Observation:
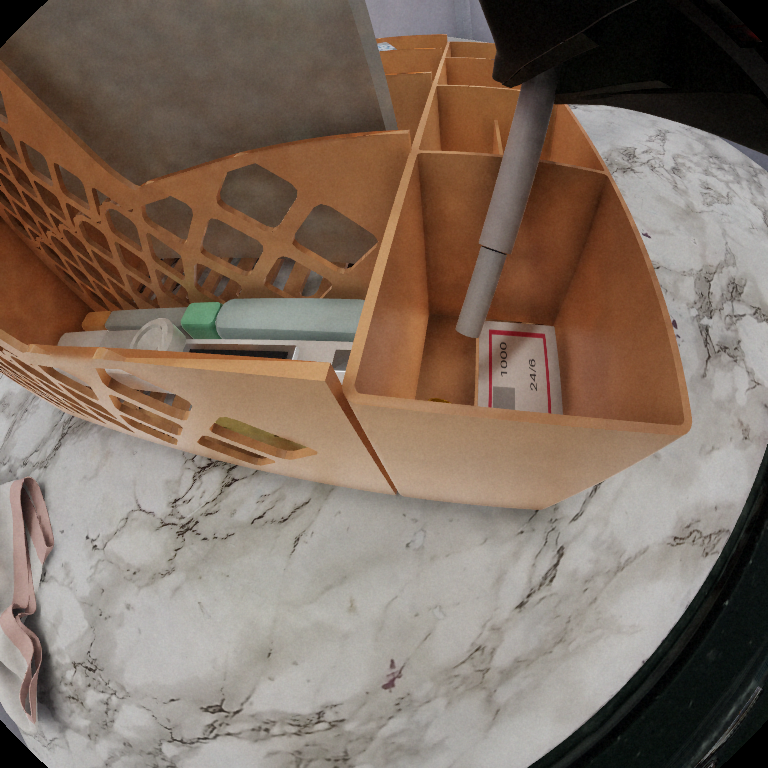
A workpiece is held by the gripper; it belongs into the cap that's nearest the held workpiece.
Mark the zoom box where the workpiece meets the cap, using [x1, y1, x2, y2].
[330, 220, 590, 480]
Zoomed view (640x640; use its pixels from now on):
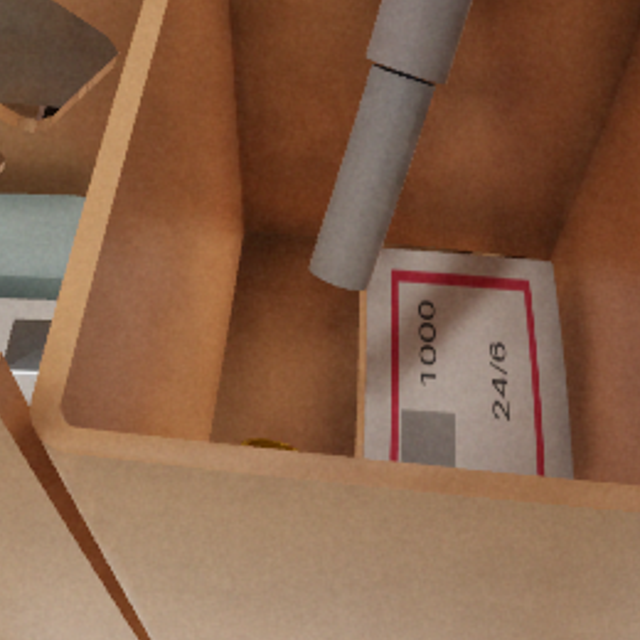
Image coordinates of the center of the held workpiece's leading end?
(338, 276)
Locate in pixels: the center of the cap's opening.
(276, 454)
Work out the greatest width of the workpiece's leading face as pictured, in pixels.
62 px
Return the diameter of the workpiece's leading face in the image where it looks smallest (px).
19 px
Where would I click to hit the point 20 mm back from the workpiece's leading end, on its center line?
(390, 119)
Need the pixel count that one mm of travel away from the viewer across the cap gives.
2.7
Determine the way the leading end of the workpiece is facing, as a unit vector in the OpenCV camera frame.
[-0.22, 0.84, 0.49]
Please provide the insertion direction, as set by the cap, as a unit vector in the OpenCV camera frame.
[-0.23, 0.91, 0.35]
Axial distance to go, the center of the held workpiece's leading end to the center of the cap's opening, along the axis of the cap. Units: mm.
25.4 mm
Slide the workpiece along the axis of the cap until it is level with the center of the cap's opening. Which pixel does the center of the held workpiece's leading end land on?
(280, 464)
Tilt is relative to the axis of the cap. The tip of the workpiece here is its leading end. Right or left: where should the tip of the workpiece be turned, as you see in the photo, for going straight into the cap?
right
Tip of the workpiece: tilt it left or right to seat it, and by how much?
Right by 2°
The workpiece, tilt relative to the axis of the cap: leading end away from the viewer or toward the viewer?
Away
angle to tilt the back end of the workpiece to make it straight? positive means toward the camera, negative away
-9°
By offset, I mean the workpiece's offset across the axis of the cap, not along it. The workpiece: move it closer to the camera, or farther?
Farther
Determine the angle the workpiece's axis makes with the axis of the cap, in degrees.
9 deg
